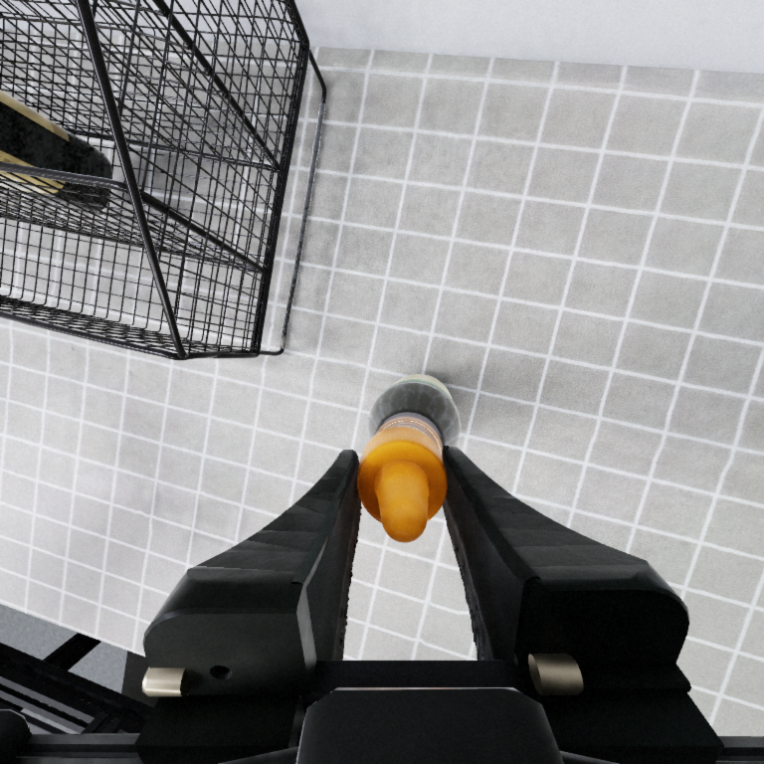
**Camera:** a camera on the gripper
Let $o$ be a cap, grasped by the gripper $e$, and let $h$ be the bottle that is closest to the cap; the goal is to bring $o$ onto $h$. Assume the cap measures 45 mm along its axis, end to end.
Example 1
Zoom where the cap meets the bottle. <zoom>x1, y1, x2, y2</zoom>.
<zoom>320, 390, 510, 580</zoom>
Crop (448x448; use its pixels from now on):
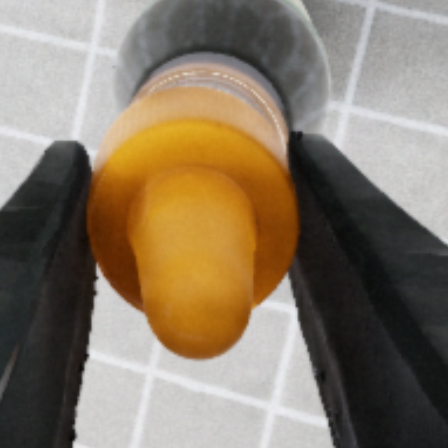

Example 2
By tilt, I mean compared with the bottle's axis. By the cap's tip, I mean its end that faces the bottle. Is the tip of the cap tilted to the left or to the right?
The tip is tilted to the left.

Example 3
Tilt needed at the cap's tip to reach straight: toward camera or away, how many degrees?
Toward, 2°

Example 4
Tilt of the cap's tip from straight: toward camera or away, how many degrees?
Away, 2°

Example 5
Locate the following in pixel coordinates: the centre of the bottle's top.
(202, 150)

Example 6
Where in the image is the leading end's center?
(190, 181)

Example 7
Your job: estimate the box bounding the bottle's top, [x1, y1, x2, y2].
[133, 81, 273, 219]

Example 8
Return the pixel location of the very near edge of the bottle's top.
(220, 83)

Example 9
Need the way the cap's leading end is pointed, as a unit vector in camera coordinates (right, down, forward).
[0.04, -0.07, 1.00]

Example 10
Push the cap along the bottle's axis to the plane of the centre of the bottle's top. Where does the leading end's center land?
(199, 149)
